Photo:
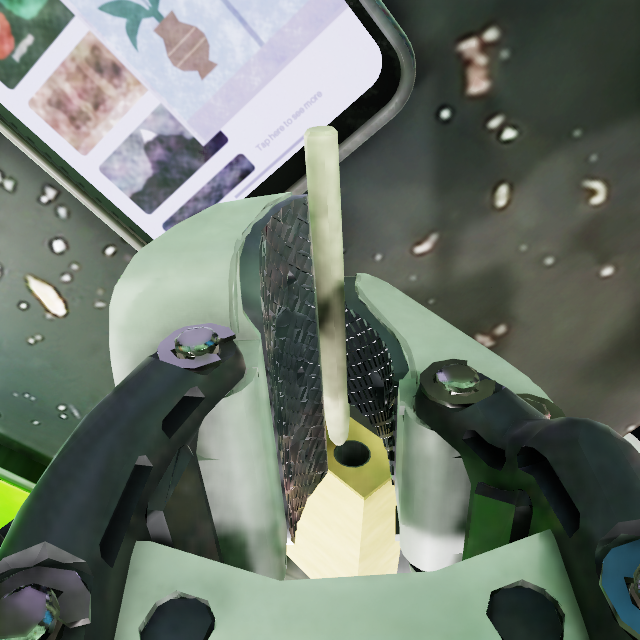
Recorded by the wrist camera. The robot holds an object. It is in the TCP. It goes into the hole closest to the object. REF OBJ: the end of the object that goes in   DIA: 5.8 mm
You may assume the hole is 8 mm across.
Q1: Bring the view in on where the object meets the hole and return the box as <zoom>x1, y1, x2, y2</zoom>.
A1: <zoom>260, 320, 440, 500</zoom>
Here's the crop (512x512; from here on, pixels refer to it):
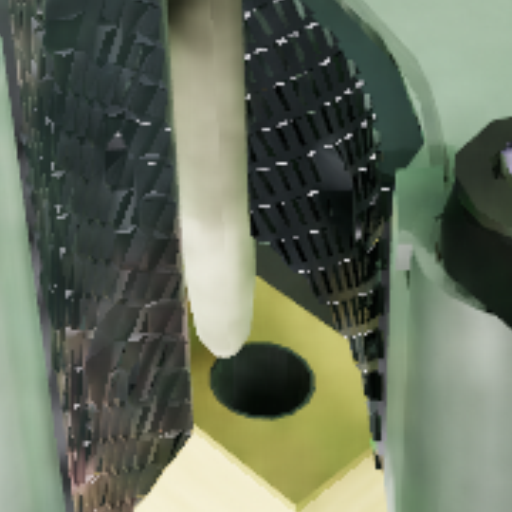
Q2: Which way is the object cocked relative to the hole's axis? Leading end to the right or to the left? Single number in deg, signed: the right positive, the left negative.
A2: 5
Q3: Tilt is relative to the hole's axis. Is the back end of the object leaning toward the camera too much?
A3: No
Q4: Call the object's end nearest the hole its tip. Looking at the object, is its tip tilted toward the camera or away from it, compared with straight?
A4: toward
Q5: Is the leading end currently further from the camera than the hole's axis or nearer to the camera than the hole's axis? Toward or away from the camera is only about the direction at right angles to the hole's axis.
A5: further
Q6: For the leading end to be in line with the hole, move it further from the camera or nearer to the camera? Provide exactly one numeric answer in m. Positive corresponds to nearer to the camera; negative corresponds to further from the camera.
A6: 0.0013
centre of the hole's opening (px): x=262, y=379
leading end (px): x=225, y=348
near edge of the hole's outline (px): x=260, y=416
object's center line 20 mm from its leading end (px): x=212, y=151
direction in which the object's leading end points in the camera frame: [0.06, 0.86, 0.51]
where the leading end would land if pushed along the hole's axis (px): x=224, y=365
